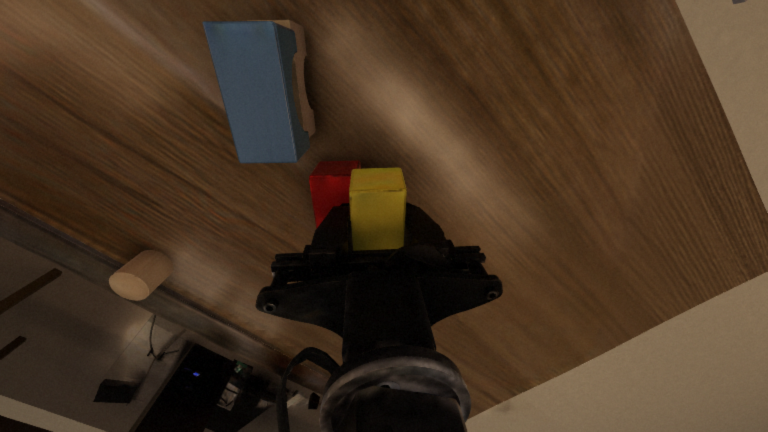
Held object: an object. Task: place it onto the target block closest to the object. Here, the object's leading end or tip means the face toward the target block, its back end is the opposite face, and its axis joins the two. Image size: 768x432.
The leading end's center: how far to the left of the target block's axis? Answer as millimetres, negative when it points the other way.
-24.7
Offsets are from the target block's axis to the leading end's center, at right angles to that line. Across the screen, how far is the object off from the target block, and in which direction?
24.7 mm to the right
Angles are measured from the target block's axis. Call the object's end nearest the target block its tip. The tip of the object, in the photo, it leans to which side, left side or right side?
left
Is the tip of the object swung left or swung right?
It's swung left.
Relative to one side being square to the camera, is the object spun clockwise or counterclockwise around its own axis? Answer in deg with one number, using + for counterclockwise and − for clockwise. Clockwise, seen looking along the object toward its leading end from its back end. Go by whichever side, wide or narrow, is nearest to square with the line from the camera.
-4
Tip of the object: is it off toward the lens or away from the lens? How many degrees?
Toward the lens, 3°
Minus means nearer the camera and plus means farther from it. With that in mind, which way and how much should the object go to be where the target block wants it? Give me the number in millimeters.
+13.9 mm
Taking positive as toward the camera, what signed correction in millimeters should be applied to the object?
-13.9 mm
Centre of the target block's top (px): (336, 218)
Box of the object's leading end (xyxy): [350, 166, 401, 249]
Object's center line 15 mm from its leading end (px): (377, 224)
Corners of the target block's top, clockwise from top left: (307, 175), (357, 174), (362, 255), (319, 255)
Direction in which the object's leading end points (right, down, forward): [-0.07, -0.53, 0.84]
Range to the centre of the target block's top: 19.2 cm
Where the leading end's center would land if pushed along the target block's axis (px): (376, 206)
